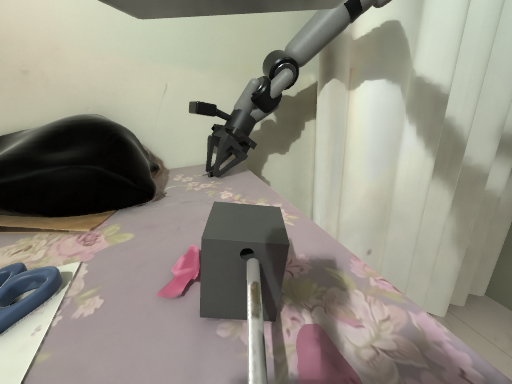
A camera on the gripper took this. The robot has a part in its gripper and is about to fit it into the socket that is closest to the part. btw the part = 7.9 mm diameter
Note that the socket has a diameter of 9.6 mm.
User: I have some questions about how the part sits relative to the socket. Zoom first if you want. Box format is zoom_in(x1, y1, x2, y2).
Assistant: zoom_in(210, 230, 310, 330)
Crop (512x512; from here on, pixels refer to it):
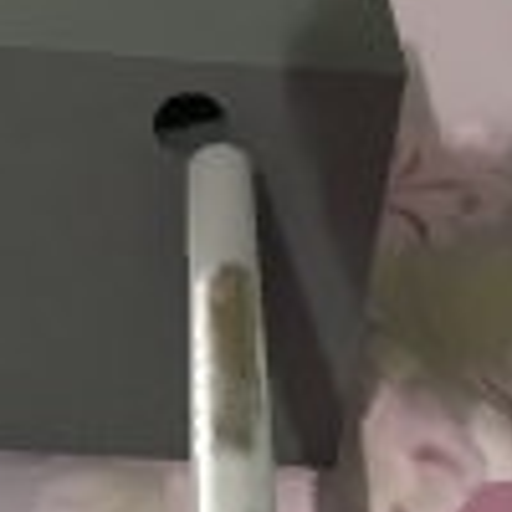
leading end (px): [219, 168]
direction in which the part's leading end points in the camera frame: [-0.04, -0.43, 0.90]
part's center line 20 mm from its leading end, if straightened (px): [221, 283]
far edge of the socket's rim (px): [190, 155]
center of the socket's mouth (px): [190, 124]
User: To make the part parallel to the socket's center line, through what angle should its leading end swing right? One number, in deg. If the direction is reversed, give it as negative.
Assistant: 1.2
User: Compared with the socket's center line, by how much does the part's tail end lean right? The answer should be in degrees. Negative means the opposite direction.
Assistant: 1.2
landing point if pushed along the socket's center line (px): [219, 143]
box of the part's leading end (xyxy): [188, 143, 251, 192]
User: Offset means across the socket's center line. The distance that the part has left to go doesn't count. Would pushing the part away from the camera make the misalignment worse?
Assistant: Yes
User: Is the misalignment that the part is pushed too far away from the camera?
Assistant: Yes
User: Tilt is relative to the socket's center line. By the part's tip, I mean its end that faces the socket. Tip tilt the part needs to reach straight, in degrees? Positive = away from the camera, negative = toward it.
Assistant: +4.0°
